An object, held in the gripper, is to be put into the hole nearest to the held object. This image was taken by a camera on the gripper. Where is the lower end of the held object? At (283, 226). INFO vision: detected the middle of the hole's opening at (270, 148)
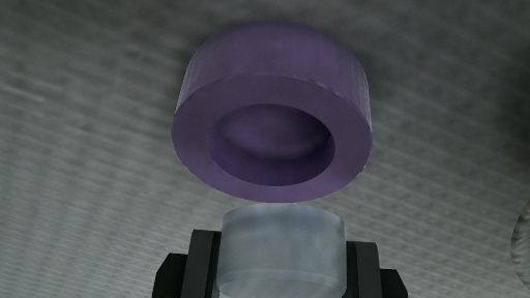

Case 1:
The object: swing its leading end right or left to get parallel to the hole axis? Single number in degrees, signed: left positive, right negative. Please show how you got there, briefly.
Leading end at (283, 226)
10 mm back along its center line: (281, 265)
If it were straight, that would be at (280, 262)
The difference has a component of 0.9 px right
At about 4.15 px/mm, that's 0.9 / 4.15 = 0.2 mm
Its tail end leans asin(0.2 / 10) = 1° that way, so its leading end points left
Final answer: -1

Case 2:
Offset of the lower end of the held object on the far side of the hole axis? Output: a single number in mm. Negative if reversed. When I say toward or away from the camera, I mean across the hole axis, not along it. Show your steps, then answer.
Leading end at (283, 226), hole at (270, 148)
Gap along the axis ≈ 21.3 mm
Pushed straight in, it lands at (287, 160)
Its miss has a component of 10.1 px away from the camera
Scale that way ≈ 2.27 px/mm
Offset = 10.1 / 2.27 = 4.4 mm
Final answer: 4.4

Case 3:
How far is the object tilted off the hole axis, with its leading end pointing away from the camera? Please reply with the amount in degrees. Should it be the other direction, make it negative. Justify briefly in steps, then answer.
If it were straight, the object would be seen about 59° from end-on
It's seen about 71° from end-on
Its tail end leans 71 - 59 = 12° away from the camera, so its leading end points toward the camera
Final answer: -12

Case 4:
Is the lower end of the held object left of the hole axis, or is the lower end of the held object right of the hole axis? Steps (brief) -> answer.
Leading end at (283, 226), hole at (270, 148)
Gap along the axis ≈ 21.3 mm
Pushed straight in, it lands at (287, 160)
Its miss has a component of 17.3 px right
Scale that way ≈ 3.62 px/mm
Offset = 17.3 / 3.62 = 4.8 mm
Final answer: Right

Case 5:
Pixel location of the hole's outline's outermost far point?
(268, 186)

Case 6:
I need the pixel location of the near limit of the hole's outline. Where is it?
(273, 103)

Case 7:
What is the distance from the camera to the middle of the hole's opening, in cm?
13.5 cm

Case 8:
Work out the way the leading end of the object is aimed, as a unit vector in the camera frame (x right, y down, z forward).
[0.06, -0.88, 0.47]

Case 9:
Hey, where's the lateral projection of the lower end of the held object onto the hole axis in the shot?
(264, 215)
